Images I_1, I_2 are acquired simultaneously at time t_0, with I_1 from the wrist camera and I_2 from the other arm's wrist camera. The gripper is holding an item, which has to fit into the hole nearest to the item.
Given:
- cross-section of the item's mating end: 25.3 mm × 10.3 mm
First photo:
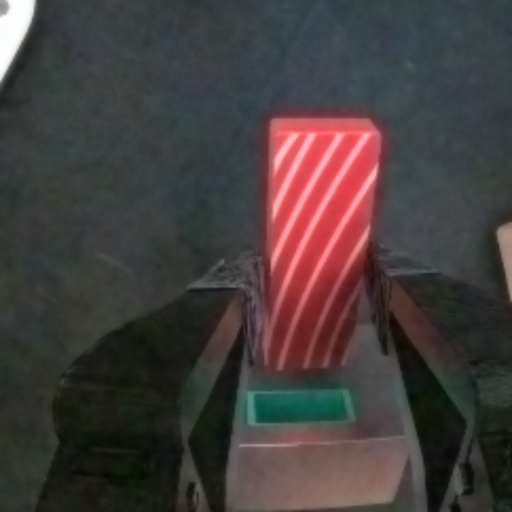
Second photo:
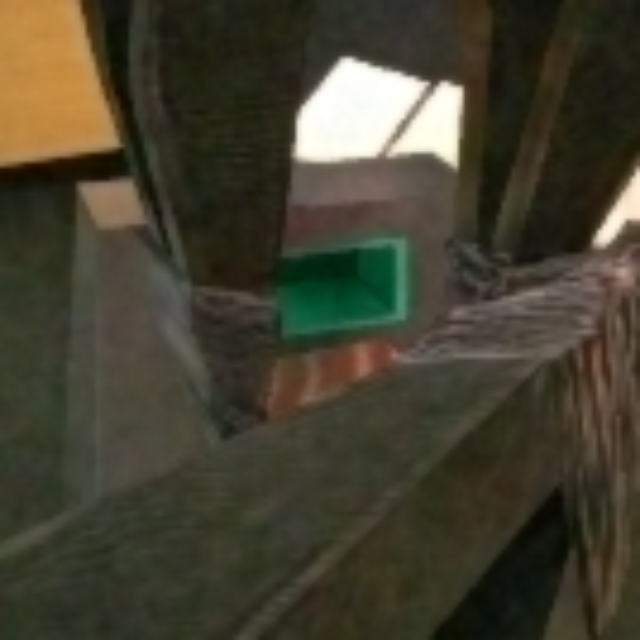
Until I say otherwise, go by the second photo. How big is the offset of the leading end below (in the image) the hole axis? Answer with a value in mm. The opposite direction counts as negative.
13

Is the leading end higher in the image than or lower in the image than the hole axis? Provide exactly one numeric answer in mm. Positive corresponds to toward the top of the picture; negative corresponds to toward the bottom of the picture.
-13
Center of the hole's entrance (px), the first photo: [300, 407]
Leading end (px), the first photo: [305, 357]
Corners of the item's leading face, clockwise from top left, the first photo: [263, 348], [342, 343], [349, 366], [266, 371]
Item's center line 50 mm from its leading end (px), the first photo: [318, 217]
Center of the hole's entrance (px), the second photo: [310, 290]
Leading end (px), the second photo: [305, 384]
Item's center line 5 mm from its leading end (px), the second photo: [311, 391]
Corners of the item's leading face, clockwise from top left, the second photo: [219, 368], [383, 337], [387, 399], [222, 432]
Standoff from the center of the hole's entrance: 9 mm
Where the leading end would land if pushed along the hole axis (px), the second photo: [295, 369]
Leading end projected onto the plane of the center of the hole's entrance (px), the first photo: [303, 377]
